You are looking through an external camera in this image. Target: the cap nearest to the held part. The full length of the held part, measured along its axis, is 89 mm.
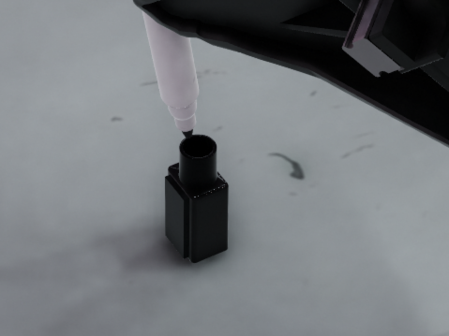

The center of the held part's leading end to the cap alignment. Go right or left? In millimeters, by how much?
2.3 mm right
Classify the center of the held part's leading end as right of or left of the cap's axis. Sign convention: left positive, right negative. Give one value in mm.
2.3
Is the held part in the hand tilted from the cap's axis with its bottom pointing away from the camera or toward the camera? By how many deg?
13° away
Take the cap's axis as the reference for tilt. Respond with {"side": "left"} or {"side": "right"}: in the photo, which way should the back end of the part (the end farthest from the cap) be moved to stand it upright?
{"side": "right"}
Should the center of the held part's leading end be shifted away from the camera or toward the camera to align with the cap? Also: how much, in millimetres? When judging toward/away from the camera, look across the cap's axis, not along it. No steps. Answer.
0.4 mm toward
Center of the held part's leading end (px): (188, 135)
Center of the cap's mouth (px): (198, 146)
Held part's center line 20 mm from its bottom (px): (178, 87)
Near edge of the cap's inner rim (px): (198, 157)
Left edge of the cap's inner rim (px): (182, 146)
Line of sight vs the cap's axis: 46°
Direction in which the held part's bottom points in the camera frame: [0.14, 0.50, 0.86]
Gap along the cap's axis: 3.4 mm
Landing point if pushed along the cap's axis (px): (188, 145)
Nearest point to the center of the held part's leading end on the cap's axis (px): (198, 136)
